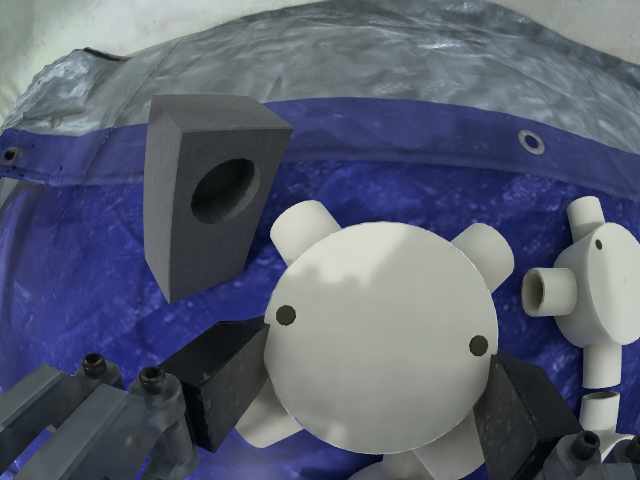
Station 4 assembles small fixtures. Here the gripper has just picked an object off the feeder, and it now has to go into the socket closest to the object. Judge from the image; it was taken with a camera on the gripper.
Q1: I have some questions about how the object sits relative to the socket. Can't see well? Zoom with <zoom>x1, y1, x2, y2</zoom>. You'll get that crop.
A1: <zoom>100, 100, 480, 480</zoom>
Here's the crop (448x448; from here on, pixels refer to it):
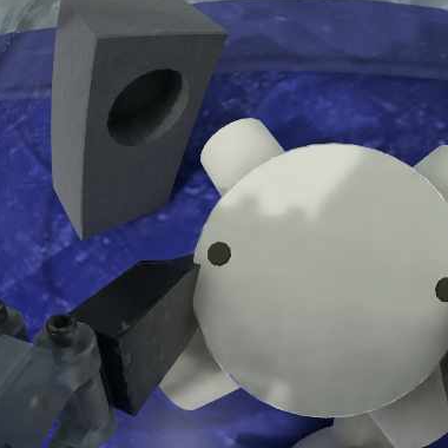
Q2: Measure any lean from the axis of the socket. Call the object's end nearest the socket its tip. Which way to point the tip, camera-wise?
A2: Toward the camera.
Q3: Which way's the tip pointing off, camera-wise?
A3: Away from the camera.
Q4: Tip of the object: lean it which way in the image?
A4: Left
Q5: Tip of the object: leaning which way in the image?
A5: Right
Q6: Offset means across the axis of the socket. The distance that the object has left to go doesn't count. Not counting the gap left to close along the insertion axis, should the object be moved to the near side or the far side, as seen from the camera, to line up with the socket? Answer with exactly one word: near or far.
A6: near
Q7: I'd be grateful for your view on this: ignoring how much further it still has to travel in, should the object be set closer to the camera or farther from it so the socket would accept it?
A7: closer
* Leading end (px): (232, 144)
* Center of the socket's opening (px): (150, 109)
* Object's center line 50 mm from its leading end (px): (320, 269)
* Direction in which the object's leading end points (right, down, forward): [-0.53, -0.74, 0.42]
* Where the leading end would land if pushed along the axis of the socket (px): (199, 110)
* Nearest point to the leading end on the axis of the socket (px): (183, 148)
